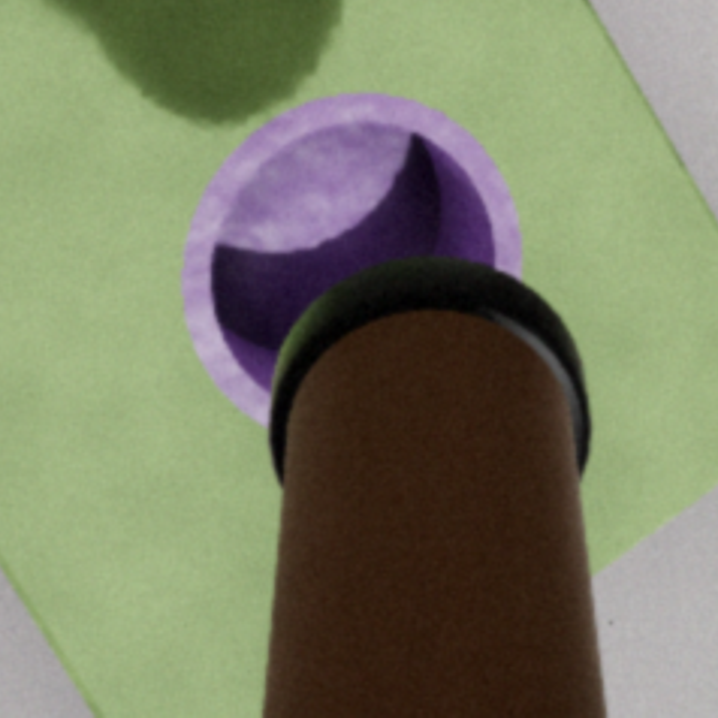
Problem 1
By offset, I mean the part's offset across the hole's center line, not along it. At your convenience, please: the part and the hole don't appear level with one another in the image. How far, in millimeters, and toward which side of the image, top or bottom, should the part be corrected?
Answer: Toward the bottom, 2 mm
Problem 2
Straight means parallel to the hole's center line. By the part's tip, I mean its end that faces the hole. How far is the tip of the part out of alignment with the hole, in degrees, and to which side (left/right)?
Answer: 13 degrees, right
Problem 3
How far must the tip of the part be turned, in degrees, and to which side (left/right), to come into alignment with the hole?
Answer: 13 degrees, left
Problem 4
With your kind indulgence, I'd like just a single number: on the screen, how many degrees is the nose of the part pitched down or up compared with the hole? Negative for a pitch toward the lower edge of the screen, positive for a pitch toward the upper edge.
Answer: +14°
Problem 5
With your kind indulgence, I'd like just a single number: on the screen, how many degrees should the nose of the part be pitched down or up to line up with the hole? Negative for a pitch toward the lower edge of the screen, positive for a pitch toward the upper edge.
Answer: -14°
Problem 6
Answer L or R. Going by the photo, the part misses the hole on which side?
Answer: L
